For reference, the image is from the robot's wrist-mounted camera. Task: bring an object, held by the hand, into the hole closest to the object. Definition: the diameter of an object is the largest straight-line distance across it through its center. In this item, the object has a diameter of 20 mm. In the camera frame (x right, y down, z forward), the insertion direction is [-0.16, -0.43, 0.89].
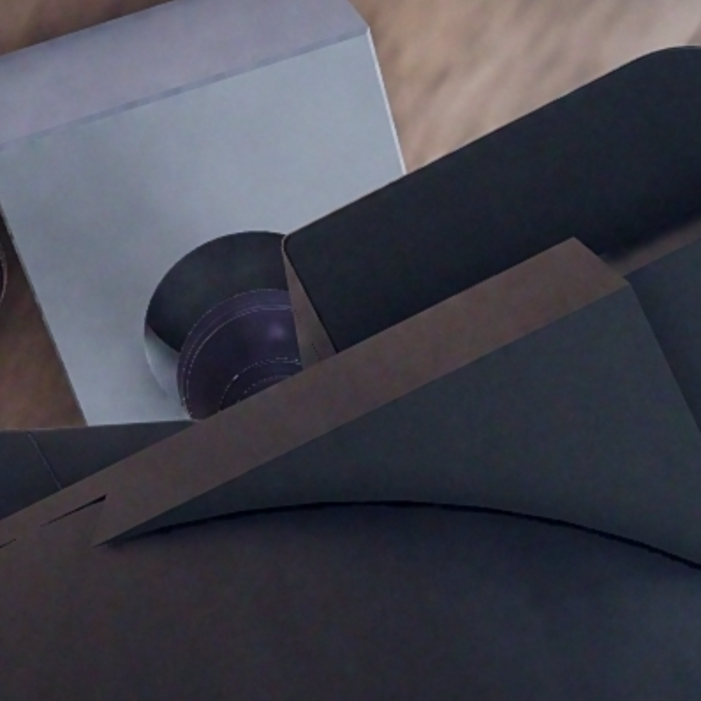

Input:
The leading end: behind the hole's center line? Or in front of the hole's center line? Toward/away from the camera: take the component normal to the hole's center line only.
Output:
behind
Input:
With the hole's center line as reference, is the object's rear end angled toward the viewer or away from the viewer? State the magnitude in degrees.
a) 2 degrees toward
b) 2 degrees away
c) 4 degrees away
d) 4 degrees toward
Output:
d
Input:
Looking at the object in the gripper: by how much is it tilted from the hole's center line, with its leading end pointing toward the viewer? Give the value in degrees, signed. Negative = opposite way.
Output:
-4
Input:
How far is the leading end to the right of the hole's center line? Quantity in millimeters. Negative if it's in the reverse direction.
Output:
0.2
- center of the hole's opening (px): (251, 330)
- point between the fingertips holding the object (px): (302, 428)
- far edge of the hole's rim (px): (279, 419)
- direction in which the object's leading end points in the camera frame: [-0.13, -0.37, 0.92]
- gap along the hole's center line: 3.1 mm
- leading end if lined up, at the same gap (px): (255, 343)
